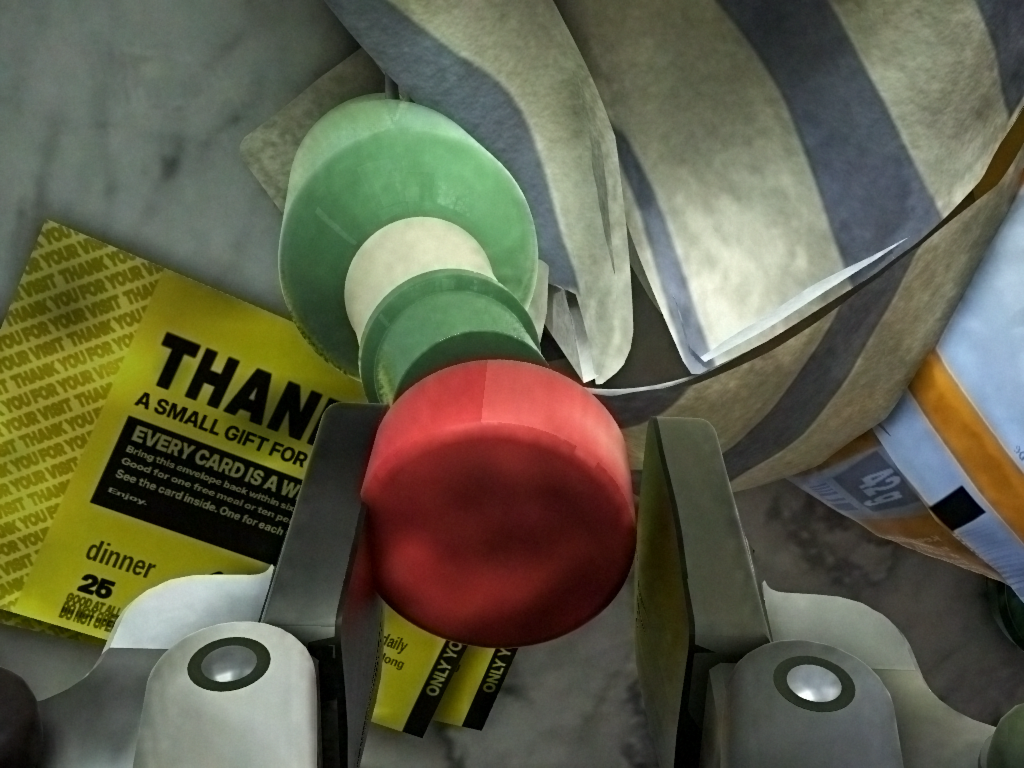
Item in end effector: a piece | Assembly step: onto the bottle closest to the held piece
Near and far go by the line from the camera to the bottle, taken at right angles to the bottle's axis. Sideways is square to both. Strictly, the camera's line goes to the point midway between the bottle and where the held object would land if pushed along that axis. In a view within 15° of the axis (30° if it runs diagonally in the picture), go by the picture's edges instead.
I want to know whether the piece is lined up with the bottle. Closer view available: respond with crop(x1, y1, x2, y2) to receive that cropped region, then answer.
crop(200, 190, 660, 650)
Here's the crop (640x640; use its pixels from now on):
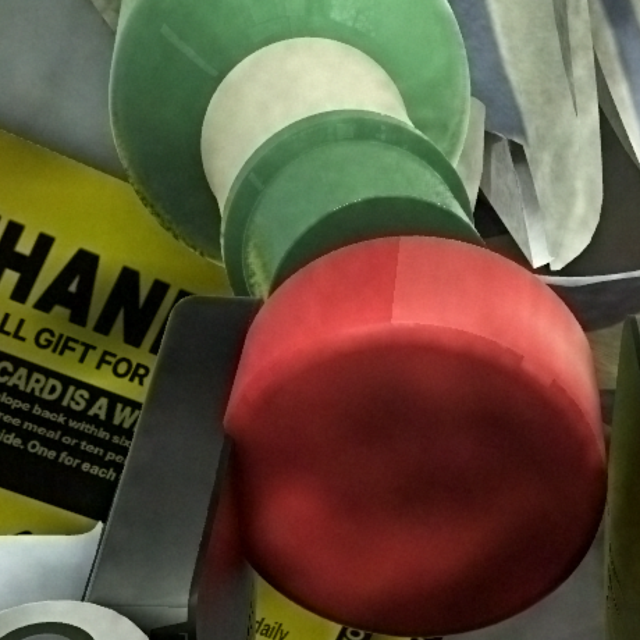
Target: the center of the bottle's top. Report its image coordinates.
[385, 310]
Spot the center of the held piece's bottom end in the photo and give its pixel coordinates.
[417, 391]
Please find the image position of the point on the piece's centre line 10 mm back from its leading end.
[412, 469]
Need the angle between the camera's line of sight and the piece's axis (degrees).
32°
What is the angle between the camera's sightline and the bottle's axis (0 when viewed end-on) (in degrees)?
24°
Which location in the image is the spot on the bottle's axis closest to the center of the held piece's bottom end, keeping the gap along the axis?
[447, 425]
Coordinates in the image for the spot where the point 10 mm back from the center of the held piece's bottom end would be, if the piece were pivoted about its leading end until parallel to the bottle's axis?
[448, 450]
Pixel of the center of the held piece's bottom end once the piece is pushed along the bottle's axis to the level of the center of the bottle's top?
[359, 280]
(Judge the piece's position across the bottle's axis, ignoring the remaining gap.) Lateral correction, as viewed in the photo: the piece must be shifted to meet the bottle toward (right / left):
Right
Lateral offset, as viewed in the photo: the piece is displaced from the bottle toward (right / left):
Left
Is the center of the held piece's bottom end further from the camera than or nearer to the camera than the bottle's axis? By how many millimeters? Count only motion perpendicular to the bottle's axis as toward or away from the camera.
nearer, 3.6 mm
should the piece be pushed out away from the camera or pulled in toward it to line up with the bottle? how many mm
pushed out away from the camera, 3.6 mm
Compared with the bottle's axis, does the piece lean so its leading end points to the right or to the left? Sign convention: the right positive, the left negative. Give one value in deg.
16
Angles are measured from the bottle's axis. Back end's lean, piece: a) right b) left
b
